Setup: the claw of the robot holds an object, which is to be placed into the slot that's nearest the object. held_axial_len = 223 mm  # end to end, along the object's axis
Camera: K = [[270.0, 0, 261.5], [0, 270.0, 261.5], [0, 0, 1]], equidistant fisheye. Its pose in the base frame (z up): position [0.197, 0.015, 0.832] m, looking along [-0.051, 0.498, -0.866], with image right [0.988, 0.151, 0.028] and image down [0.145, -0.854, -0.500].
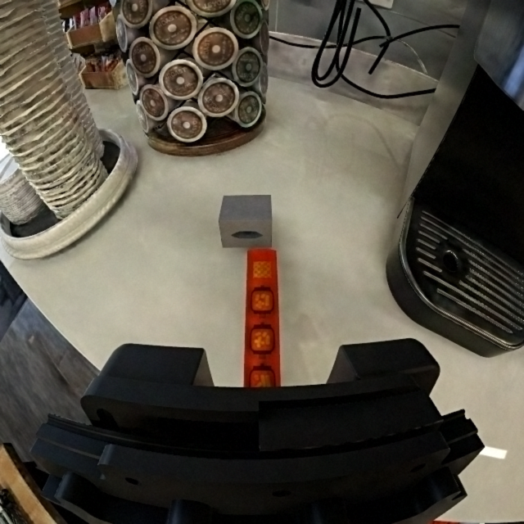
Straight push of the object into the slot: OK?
No. Tilt the object's back end 10 deg towards the camera, pivoting on its leading end. Move the object 11.6 mm left and 8.6 mm towards the camera. Then push it straight in.

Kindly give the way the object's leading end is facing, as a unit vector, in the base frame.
[-0.15, 0.99, -0.05]

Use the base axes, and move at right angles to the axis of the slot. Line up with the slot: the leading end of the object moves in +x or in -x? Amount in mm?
-x, 11.7 mm

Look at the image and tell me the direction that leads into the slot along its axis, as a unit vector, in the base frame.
[-0.14, 0.96, -0.23]

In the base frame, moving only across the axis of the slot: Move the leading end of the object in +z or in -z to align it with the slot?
+z

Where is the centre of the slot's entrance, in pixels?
[247, 234]

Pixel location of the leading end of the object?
[261, 250]

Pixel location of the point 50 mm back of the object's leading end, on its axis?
[262, 310]

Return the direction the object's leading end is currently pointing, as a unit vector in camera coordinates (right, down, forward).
[0.00, -0.84, 0.54]

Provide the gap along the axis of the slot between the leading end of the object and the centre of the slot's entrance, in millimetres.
7.3 mm

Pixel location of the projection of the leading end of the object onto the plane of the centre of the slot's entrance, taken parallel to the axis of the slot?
[261, 243]

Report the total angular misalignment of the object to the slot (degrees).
10 deg
